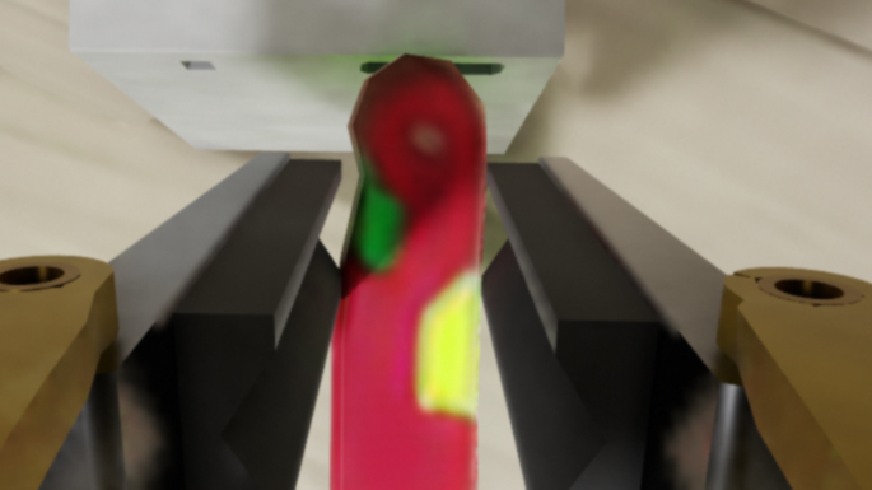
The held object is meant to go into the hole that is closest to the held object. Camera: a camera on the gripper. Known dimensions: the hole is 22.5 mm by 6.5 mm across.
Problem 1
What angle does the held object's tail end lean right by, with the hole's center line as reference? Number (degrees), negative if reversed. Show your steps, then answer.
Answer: Leading end at (421, 54)
50 mm back along its center line: (411, 387)
If it were straight, that would be at (416, 401)
The difference has a component of 5.9 px left
At about 6.68 px/mm, that's 5.9 / 6.68 = 0.9 mm
Its tail end leans asin(0.9 / 50) = 1° that way, so its leading end points right
Answer: -1
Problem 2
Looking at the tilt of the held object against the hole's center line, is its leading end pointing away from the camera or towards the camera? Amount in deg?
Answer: towards, 13°
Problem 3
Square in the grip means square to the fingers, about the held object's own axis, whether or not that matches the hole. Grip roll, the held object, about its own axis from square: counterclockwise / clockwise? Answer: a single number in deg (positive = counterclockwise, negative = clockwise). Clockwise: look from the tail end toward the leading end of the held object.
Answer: -13
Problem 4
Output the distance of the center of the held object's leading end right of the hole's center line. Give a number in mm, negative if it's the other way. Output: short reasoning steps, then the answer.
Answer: Leading end at (421, 54), hole at (431, 68)
Gap along the axis ≈ 0.8 mm
Pushed straight in, it lands at (421, 49)
Its miss has a component of 10.9 px left
Scale that way ≈ 6.68 px/mm
Offset = 10.9 / 6.68 = 1.6 mm
Answer: -1.6
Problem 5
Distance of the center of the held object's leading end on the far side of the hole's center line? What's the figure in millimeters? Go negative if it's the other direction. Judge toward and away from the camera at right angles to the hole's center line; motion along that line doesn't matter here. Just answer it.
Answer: -10.0
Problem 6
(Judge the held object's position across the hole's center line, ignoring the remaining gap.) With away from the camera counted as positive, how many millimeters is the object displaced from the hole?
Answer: -10.0 mm
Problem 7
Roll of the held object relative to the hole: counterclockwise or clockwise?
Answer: clockwise
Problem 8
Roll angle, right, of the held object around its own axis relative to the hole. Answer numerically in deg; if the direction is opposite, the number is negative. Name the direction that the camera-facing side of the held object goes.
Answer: 13
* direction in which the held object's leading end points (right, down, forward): [0.03, -0.98, -0.21]
